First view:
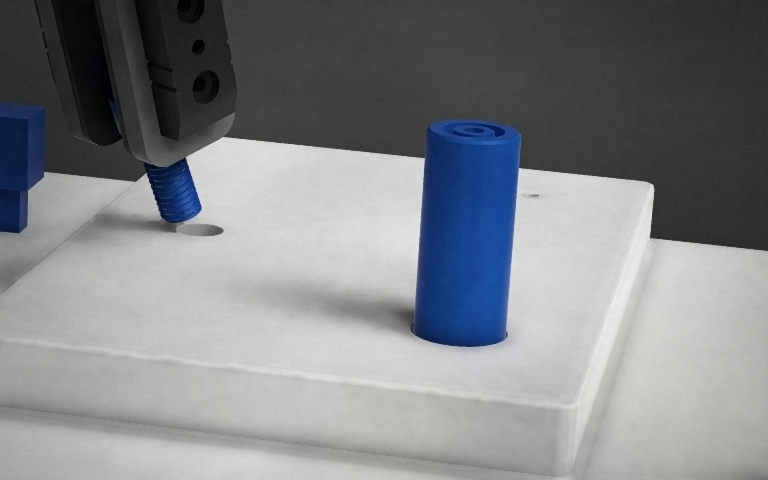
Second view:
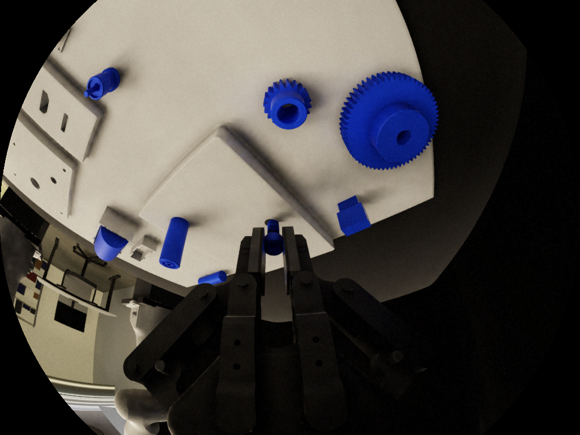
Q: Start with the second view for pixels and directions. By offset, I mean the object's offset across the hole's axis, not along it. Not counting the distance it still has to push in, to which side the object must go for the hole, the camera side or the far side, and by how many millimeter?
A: To the far side, 3 mm.
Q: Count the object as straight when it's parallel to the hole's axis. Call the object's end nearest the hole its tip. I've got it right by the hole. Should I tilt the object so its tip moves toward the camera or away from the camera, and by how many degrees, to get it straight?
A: Tip toward the camera, 23°
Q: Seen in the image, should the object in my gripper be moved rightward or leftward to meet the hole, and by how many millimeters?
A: Leftward, 2 mm
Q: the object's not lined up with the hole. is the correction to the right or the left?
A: to the left
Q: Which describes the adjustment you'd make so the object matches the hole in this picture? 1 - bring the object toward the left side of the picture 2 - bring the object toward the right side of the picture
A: 1
